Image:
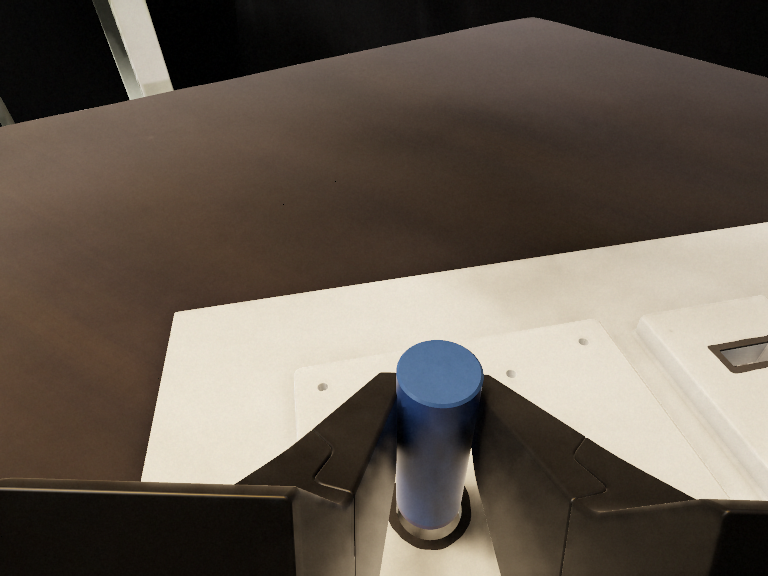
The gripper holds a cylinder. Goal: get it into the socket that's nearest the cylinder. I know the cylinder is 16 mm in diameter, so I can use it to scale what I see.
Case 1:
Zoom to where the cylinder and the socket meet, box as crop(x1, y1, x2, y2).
crop(280, 306, 550, 576)
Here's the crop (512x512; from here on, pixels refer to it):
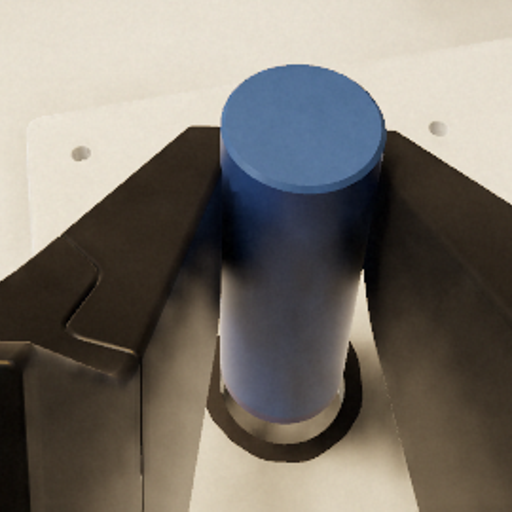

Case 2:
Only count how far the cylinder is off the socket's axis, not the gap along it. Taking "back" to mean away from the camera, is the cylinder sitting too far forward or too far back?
too far forward

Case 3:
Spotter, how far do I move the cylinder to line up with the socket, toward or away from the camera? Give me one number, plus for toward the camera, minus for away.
-1.6 mm

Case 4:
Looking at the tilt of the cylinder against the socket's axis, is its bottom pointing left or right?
Left

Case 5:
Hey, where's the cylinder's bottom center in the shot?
[281, 363]

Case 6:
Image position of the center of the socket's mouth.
[282, 379]

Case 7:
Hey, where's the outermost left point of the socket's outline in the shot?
[219, 374]

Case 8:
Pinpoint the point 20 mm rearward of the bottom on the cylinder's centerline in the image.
[288, 281]

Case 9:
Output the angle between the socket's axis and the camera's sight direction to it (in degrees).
25

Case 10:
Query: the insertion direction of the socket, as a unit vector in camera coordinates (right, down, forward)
[0.04, 0.76, 0.65]

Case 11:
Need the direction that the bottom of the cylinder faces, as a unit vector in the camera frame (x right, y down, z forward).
[0.02, 0.76, 0.66]

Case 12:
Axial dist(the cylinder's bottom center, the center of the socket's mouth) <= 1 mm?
No

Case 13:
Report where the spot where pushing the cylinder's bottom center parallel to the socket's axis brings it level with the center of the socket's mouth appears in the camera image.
[280, 391]
